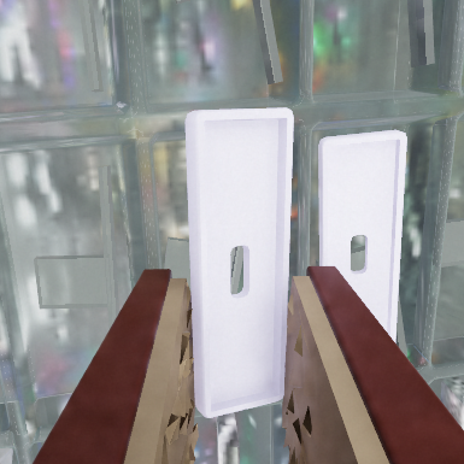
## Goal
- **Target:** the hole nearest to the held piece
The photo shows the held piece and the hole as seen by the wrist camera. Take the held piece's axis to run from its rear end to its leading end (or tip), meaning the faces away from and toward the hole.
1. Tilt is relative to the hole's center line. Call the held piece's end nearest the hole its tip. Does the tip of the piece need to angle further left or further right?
Further right
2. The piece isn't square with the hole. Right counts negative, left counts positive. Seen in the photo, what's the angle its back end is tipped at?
-11°
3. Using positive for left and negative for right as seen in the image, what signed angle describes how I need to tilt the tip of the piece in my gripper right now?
-11°
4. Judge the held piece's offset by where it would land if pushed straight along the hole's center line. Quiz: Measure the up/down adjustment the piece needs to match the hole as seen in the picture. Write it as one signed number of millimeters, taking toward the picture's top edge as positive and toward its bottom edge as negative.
-4 mm
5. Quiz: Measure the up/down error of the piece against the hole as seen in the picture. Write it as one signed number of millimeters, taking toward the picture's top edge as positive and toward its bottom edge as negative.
+4 mm
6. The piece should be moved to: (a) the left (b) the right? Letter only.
b
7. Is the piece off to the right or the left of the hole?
It's off to the left.
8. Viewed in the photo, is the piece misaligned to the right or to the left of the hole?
Left
